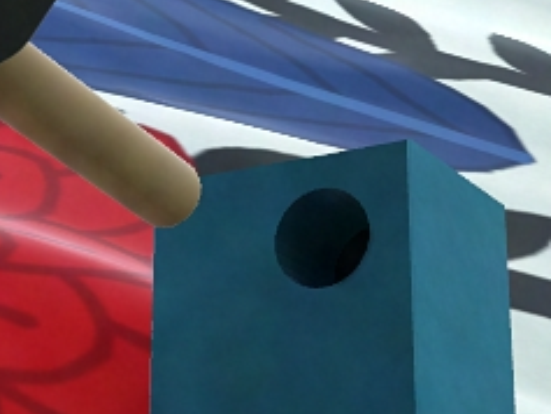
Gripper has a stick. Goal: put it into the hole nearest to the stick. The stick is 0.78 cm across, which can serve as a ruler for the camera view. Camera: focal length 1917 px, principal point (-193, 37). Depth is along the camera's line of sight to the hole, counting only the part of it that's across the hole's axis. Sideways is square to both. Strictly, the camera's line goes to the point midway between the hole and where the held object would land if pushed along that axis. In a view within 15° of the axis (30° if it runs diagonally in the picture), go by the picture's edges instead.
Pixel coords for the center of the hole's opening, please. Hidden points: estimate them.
(321, 237)
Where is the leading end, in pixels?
(171, 196)
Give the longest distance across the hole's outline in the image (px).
105 px
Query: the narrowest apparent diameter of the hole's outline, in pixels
91 px
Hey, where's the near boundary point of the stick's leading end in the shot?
(197, 211)
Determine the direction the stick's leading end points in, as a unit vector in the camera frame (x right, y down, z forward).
[0.62, 0.41, 0.67]
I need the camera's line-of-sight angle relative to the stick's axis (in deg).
37 degrees
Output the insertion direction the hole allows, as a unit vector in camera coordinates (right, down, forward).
[0.66, 0.36, 0.66]
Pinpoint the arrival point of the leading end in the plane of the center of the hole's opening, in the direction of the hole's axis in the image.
(302, 269)
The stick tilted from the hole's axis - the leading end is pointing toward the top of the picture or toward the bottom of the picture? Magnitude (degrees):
Down, 4 degrees
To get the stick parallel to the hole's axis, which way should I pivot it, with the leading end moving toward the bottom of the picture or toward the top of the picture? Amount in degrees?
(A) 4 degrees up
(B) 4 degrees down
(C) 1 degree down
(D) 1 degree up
A
